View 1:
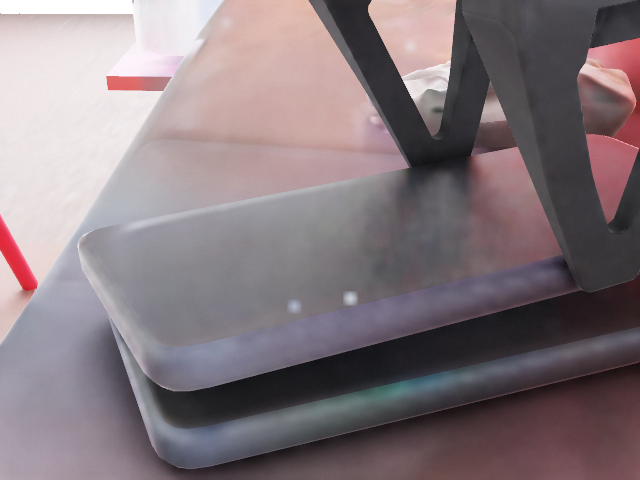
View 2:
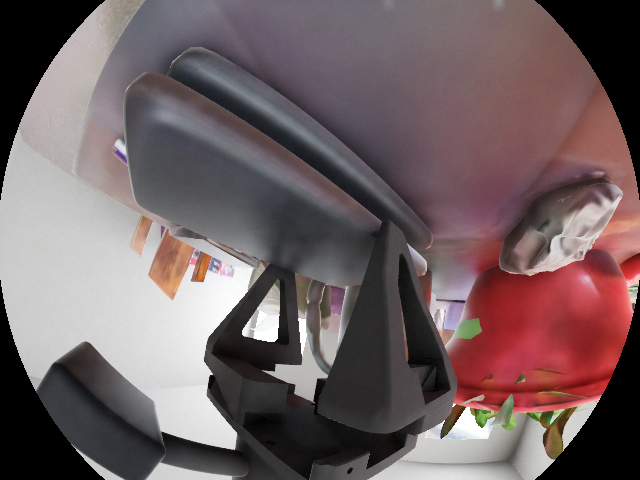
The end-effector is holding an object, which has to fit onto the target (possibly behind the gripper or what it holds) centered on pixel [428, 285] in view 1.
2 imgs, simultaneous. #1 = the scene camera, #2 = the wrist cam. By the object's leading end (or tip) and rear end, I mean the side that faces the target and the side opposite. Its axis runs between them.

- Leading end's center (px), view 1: [417, 255]
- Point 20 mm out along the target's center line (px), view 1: [431, 220]
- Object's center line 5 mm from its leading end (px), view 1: [416, 237]
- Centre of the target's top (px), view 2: [304, 204]
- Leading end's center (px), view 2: [285, 223]
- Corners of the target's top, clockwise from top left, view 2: [172, 51], [435, 249], [347, 257], [151, 162]
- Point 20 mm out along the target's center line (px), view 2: [295, 239]
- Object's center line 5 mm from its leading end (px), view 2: [283, 231]
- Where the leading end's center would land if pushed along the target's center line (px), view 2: [291, 201]
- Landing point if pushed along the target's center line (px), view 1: [415, 296]
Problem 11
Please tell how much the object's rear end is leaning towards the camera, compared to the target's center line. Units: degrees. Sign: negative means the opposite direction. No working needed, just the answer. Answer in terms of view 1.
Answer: -6
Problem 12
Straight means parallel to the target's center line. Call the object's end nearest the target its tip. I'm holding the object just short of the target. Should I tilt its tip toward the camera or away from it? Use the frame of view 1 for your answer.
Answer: Away from the camera.
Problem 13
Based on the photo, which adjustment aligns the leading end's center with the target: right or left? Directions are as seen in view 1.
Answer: Right
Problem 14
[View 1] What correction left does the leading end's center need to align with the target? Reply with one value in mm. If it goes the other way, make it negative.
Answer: -3.2
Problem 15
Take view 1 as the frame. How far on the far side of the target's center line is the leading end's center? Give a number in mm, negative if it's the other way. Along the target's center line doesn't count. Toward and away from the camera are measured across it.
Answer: -6.0
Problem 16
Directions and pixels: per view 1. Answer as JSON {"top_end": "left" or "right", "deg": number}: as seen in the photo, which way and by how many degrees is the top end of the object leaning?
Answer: {"top_end": "left", "deg": 4}
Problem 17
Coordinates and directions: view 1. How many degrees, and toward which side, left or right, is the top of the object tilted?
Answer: 4 degrees, left
